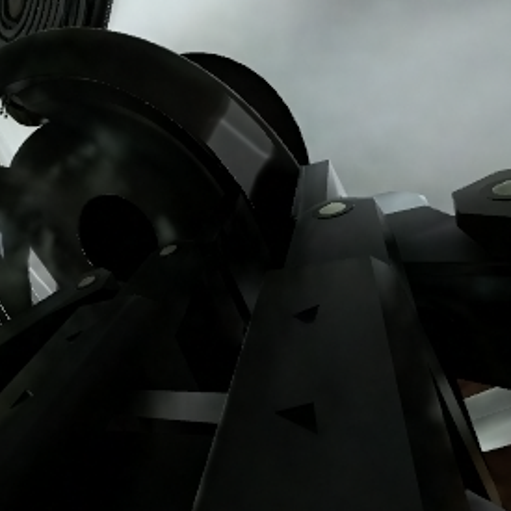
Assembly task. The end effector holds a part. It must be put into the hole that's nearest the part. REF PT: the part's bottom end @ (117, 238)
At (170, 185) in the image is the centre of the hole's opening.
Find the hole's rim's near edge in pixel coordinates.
(311, 162)

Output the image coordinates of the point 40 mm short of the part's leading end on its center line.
(66, 279)

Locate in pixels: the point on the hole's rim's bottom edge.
(188, 324)

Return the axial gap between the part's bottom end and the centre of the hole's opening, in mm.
65 mm

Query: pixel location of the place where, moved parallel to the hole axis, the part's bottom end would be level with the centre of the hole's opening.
(193, 224)

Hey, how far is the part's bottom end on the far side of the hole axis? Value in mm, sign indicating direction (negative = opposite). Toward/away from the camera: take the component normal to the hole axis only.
-14

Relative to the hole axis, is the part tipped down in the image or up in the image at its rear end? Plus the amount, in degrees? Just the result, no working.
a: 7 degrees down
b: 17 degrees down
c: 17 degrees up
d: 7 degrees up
b

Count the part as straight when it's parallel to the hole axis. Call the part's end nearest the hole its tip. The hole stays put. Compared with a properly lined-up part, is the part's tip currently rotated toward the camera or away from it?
The tip is rotated 13° away from the camera.

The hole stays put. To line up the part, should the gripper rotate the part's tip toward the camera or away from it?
Rotate the tip 13° toward the camera.
